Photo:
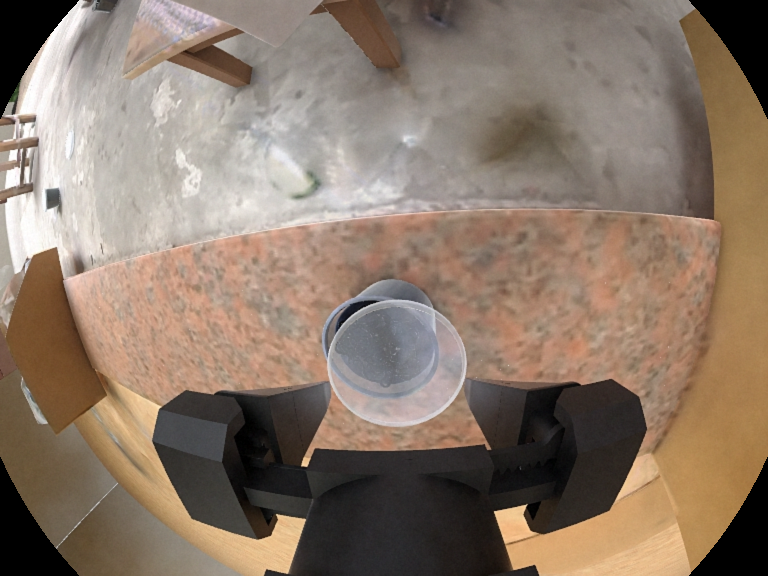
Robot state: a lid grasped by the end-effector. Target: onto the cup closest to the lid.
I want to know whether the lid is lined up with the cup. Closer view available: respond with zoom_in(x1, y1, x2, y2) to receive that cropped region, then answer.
zoom_in(230, 190, 540, 500)
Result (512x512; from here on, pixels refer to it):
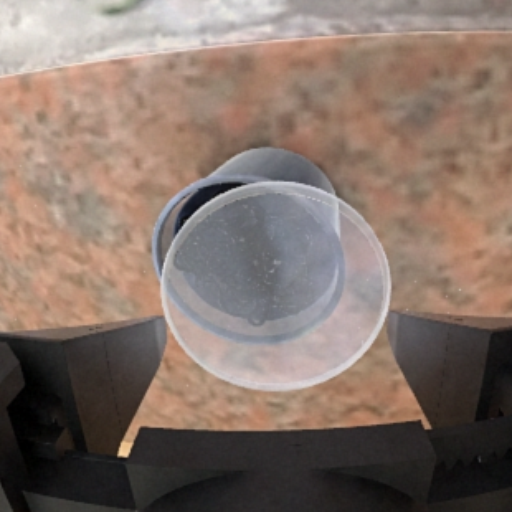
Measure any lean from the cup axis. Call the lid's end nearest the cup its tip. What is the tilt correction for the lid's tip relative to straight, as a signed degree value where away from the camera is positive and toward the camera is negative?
-13°
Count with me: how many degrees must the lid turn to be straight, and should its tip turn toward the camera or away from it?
13 degrees, toward the camera.
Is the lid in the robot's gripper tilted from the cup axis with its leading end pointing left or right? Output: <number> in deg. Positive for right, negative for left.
-7
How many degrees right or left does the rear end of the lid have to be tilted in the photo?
7° left.
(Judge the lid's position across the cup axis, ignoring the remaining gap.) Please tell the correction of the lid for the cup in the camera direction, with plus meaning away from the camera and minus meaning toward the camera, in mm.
+5.6 mm
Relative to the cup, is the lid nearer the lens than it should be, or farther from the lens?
Nearer
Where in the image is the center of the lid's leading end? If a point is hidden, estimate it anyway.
[275, 292]
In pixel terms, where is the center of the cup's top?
[243, 270]
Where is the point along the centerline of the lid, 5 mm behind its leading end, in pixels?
[275, 298]
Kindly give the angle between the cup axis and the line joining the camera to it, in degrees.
35°
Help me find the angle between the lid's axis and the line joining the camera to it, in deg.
25°
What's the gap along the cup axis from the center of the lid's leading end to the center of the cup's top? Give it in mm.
12.9 mm
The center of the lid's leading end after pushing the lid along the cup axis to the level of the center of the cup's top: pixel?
[282, 273]
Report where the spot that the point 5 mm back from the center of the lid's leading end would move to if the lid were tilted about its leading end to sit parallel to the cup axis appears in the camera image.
[273, 300]
